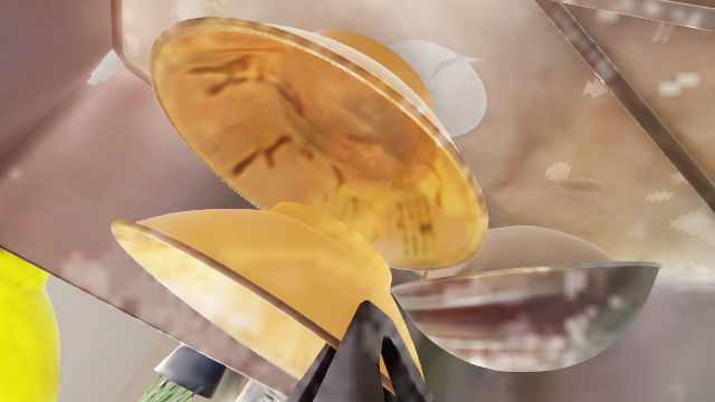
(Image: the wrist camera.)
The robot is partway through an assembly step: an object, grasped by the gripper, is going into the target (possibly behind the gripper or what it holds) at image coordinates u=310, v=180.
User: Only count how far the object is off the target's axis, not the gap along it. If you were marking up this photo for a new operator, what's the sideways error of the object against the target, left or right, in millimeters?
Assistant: Right, 29 mm

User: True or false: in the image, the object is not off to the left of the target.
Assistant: True

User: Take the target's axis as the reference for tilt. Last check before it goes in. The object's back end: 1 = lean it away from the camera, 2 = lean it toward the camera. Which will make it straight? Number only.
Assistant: 1

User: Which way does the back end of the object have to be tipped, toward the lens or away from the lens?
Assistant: Away from the lens

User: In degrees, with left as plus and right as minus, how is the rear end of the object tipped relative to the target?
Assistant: +5°
